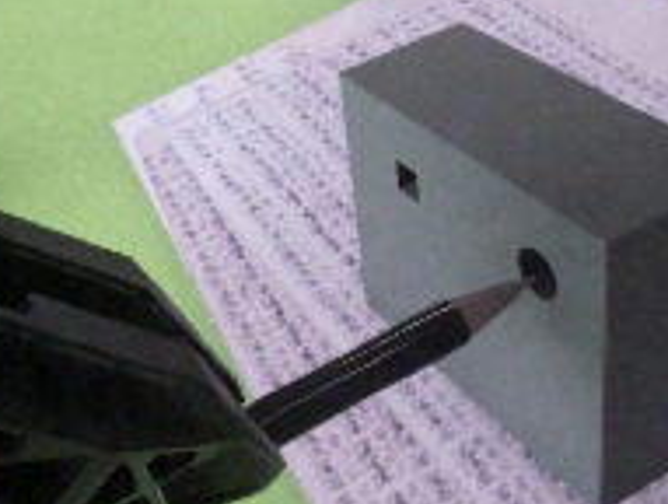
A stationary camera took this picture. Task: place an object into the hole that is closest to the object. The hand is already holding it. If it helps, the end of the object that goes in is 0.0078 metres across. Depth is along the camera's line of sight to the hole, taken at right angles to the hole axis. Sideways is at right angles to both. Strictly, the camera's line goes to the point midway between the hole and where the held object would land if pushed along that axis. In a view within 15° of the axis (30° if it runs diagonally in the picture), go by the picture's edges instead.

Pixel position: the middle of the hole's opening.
(537, 273)

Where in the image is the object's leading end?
(534, 278)

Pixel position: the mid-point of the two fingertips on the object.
(256, 441)

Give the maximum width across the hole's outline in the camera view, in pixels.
59 px

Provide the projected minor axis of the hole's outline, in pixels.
30 px

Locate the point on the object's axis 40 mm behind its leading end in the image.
(327, 391)

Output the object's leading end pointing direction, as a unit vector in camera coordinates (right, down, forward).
[0.87, -0.40, 0.29]

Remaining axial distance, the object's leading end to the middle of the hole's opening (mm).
1 mm

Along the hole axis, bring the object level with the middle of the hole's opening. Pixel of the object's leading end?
(538, 276)

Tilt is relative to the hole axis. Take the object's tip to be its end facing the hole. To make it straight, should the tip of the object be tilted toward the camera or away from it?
The tip should be tilted 3° away from the camera.

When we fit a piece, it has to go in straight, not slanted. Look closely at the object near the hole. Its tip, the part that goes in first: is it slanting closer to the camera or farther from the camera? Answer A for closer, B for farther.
A

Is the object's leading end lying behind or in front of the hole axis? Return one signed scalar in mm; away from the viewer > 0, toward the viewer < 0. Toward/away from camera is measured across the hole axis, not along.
0

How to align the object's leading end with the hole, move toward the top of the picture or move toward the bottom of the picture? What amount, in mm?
0 mm
